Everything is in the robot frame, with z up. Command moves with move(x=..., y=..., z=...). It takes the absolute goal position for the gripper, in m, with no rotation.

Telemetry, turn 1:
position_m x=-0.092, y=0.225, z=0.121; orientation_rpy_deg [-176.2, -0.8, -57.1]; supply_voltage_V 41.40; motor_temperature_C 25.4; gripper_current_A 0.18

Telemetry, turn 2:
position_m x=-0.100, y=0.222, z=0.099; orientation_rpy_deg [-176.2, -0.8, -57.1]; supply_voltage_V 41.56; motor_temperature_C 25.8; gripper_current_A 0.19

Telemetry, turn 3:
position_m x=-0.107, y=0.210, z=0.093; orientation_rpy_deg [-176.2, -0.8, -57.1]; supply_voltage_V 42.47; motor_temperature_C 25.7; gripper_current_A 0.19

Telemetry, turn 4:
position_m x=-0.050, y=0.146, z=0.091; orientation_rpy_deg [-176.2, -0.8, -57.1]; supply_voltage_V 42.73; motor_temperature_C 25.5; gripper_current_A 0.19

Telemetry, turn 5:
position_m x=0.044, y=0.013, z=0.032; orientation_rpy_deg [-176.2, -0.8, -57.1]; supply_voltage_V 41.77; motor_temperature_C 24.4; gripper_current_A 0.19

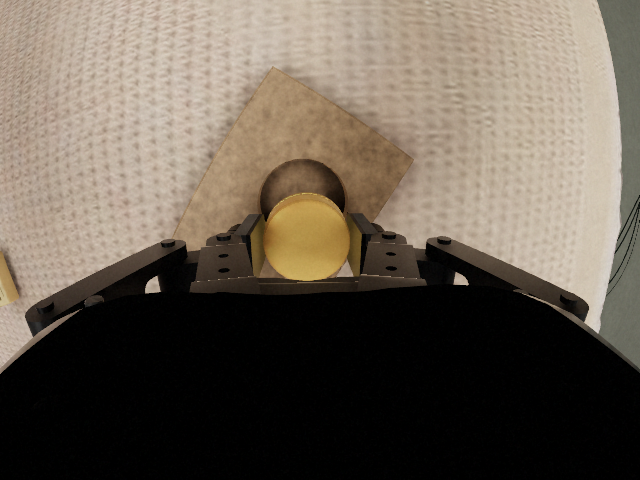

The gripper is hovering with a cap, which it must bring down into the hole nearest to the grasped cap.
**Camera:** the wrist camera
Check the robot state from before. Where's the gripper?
x=0.044, y=0.013, z=0.032

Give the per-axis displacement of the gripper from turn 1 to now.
x=0.136, y=-0.212, z=-0.089
